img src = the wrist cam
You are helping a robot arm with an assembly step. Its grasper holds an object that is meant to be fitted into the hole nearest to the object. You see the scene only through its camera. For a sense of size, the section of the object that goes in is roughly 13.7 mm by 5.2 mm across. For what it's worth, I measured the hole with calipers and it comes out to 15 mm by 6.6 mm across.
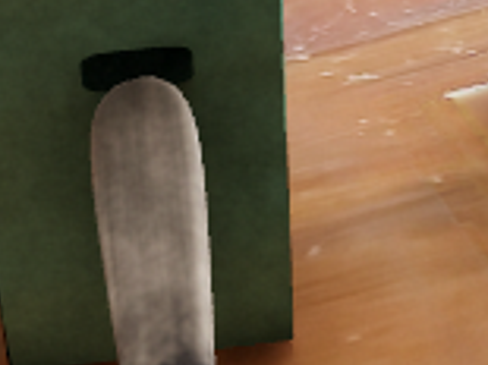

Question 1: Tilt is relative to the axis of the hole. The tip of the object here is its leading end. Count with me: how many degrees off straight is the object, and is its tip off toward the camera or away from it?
8 degrees, toward the camera.

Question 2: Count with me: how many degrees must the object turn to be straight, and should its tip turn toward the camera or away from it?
8 degrees, away from the camera.

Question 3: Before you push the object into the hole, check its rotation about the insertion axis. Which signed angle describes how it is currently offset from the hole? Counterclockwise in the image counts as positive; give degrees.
+10°
